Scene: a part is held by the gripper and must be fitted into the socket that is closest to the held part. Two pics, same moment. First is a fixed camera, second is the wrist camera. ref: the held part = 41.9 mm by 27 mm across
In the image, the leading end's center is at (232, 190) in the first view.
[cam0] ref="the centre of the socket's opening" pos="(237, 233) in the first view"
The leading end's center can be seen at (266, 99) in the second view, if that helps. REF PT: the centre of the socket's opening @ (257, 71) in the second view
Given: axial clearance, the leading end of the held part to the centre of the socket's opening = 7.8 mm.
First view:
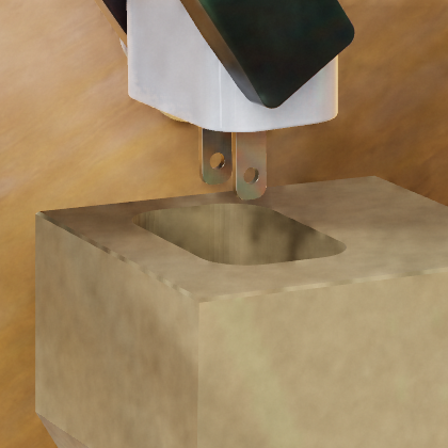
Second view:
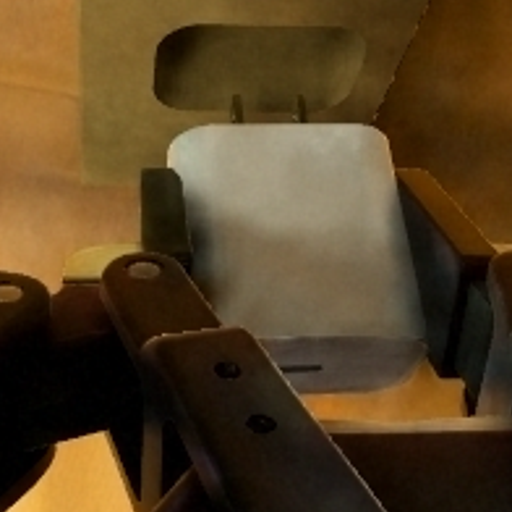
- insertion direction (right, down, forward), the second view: [-0.04, -0.86, 0.51]
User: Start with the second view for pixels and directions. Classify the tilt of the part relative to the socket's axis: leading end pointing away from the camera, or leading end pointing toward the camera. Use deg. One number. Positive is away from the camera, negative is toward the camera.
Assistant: 2
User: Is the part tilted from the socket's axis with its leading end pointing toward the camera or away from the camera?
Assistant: away
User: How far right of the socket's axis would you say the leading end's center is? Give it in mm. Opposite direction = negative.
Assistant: 1.2
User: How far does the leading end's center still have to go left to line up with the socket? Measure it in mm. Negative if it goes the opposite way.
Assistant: 1.2
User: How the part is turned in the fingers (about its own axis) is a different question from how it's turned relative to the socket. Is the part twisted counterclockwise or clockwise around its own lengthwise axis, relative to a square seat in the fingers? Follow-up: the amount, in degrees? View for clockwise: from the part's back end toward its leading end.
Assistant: 1 deg counterclockwise
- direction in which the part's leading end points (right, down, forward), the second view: [-0.04, -0.84, 0.54]
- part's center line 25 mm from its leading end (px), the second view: (278, 203)
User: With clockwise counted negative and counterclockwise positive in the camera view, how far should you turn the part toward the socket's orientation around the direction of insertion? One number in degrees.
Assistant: -2°
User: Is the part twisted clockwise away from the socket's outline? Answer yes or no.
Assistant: No
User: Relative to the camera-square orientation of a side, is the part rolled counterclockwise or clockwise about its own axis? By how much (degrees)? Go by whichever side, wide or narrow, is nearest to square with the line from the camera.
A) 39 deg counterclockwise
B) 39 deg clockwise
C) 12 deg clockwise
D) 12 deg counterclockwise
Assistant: C
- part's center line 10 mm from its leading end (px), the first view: (232, 137)
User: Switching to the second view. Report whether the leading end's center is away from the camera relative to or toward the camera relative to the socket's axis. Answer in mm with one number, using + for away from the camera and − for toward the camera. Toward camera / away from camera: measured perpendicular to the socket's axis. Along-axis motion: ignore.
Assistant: -0.4
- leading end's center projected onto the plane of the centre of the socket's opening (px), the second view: (262, 69)
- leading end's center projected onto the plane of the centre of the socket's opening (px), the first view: (231, 232)
